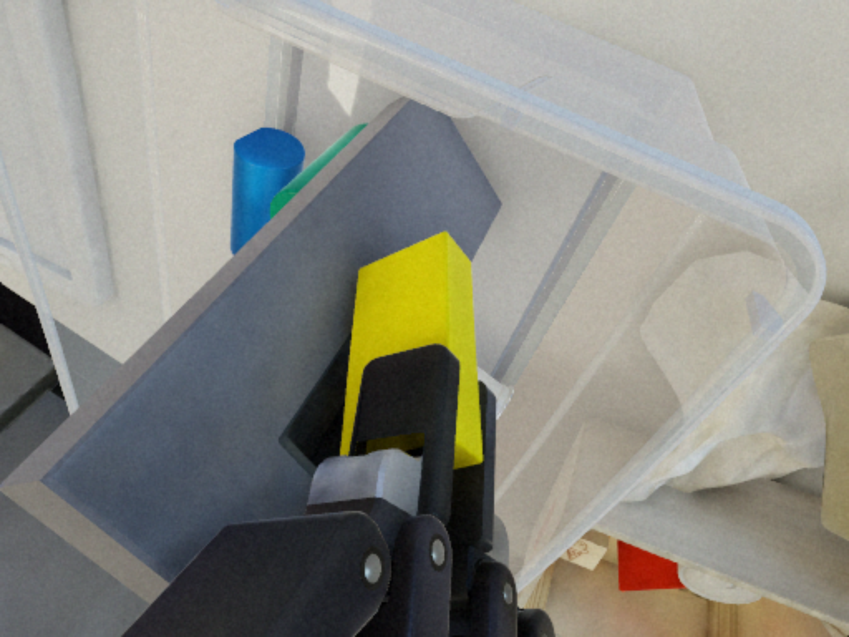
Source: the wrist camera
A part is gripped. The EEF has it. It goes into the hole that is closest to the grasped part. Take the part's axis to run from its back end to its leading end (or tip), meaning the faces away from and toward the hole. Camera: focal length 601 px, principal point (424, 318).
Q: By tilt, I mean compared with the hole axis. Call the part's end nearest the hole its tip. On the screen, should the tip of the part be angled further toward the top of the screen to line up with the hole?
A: Yes
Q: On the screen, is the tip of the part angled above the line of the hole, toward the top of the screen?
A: No
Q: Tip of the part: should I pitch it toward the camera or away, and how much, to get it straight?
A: Away, 12°
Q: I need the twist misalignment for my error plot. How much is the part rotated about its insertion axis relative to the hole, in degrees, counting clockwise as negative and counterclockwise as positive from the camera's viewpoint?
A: 19°
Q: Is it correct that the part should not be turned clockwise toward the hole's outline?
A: No
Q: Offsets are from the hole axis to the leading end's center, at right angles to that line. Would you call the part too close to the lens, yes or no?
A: Yes
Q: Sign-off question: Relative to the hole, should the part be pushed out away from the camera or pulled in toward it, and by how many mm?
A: Out away from the camera, 7.0 mm
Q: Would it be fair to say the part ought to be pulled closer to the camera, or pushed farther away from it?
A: pushed
